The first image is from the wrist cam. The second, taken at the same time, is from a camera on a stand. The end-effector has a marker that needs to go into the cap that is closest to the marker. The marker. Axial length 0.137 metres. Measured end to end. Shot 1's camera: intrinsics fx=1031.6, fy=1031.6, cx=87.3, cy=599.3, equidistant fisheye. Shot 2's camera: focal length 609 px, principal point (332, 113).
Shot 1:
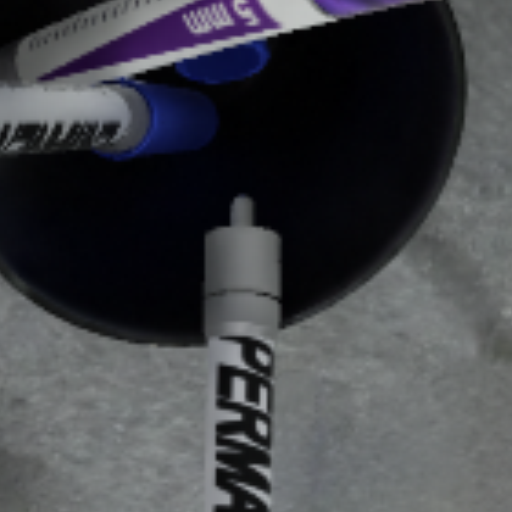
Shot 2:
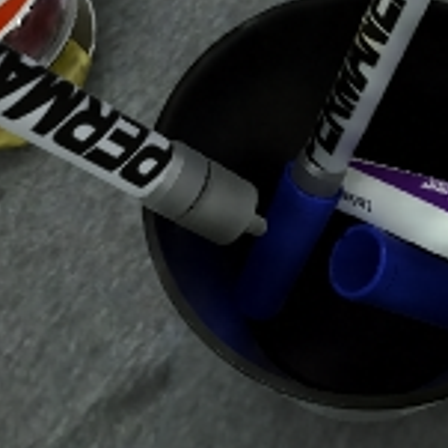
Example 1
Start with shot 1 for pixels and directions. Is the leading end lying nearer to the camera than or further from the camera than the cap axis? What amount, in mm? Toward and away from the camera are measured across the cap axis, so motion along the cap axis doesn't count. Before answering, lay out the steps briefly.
Shot 1: leading end at (242, 196), cap at (222, 62)
Shot 2: leading end at (264, 230), cap at (355, 260)
Let g be the gap along the axis, d the offset away from shot 1's camera, and s the offset to the right in shot 1
s ≈ 0.2 mm
In shot 1 it looks 23.8 mm out along the axis: 0.89 g + 0.46 d = 23.8
In shot 2 it looks 1.2 mm across the axis (down is positive): 0.63 d + 0.78 s = 1.2
Solving: g = 25.9 mm, d = 1.7 mm
Final answer: Further, 1.7 mm
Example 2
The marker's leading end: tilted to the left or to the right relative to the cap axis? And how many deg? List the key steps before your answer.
Leading end at (242, 196)
50 mm back along its center line: (237, 480)
If it were straight, that would be at (275, 479)
The difference has a component of 37.6 px to the left
At about 5.98 px/mm, that's 37.6 / 5.98 = 6.3 mm
Its back end leans asin(6.3 / 50) = 7° that way, so its leading end points to the right
Final answer: Right, 7°
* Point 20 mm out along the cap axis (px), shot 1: (236, 161)
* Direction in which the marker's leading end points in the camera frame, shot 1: [0.04, -1.00, -0.03]
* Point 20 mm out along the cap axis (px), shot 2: (291, 234)
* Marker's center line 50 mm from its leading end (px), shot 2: (29, 99)
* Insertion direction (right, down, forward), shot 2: [0.68, 0.41, 0.61]
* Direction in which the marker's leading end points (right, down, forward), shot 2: [0.68, 0.51, 0.53]
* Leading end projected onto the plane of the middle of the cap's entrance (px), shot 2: (350, 263)
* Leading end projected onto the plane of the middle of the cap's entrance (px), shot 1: (224, 66)
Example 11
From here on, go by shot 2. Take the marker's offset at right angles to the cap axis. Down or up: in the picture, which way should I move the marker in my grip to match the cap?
up
